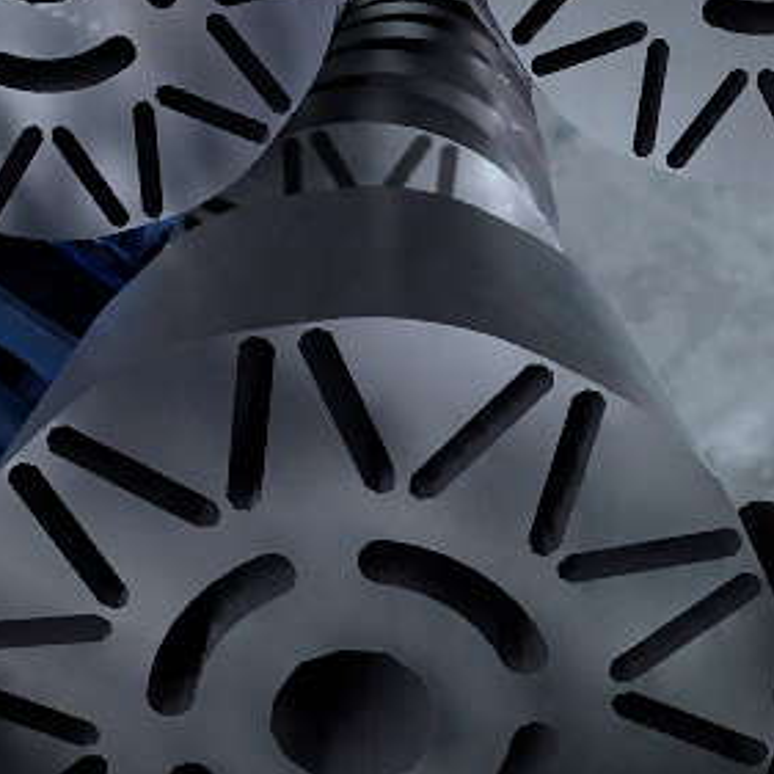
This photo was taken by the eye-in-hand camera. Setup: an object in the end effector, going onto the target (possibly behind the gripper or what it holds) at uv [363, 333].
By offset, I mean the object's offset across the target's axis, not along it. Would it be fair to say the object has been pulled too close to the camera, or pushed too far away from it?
pulled
